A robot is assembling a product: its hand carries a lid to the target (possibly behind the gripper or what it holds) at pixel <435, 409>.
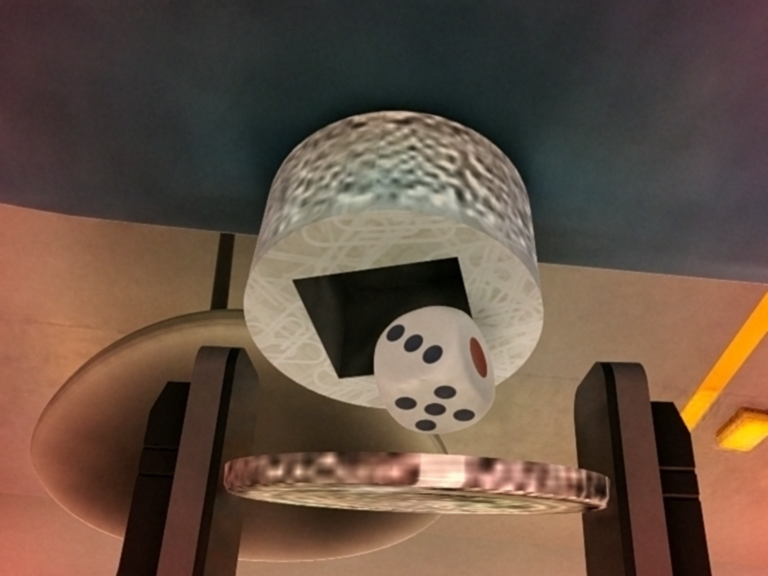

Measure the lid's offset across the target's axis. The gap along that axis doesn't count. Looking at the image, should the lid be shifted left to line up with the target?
No
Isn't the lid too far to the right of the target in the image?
No
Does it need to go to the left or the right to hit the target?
right
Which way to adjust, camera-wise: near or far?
Far.
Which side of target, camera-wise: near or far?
Near.
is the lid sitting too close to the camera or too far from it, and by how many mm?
too close to the camera, 3.2 mm
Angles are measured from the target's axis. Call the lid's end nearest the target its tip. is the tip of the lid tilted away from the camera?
no
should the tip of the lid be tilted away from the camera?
yes
